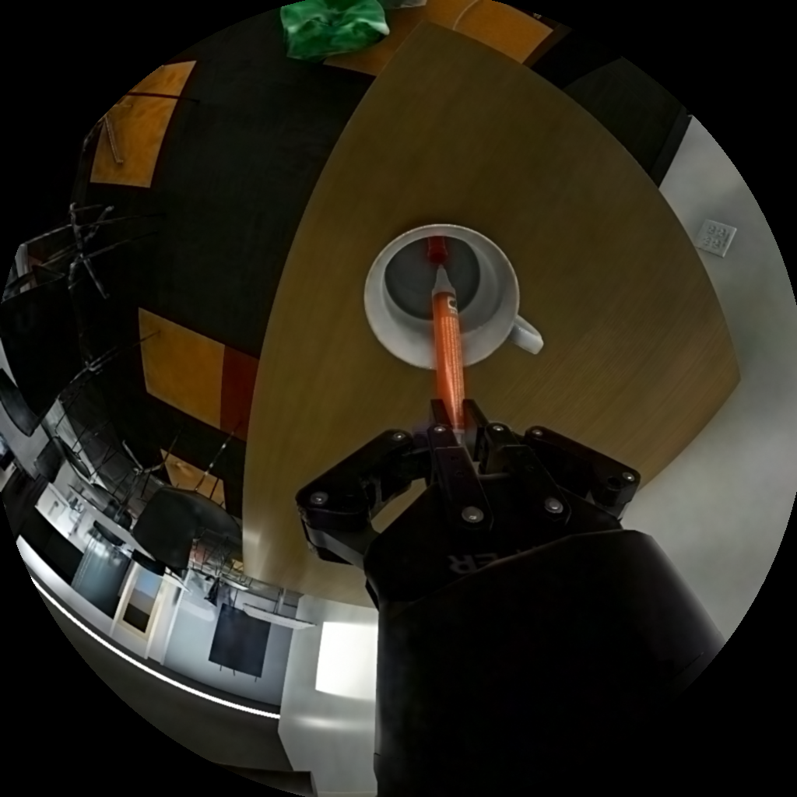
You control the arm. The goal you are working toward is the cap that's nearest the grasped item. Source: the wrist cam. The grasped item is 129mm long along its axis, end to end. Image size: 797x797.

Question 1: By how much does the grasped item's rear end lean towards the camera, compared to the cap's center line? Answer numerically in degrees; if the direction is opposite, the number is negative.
0.7
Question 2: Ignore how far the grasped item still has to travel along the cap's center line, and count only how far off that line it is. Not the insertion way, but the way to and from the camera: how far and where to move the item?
2 mm closer to the camera
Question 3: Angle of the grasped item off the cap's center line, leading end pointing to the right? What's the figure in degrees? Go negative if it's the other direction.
-0.7
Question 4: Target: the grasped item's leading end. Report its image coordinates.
(440, 265)
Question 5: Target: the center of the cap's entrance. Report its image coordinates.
(437, 258)
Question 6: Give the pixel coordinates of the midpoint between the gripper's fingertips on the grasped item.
(451, 414)
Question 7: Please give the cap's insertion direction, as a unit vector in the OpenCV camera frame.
[0.01, -0.97, 0.22]
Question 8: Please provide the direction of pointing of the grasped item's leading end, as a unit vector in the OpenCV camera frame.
[0.00, -0.97, 0.24]
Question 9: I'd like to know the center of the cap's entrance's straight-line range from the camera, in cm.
22.2 cm
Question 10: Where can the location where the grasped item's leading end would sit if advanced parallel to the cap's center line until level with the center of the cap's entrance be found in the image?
(440, 259)
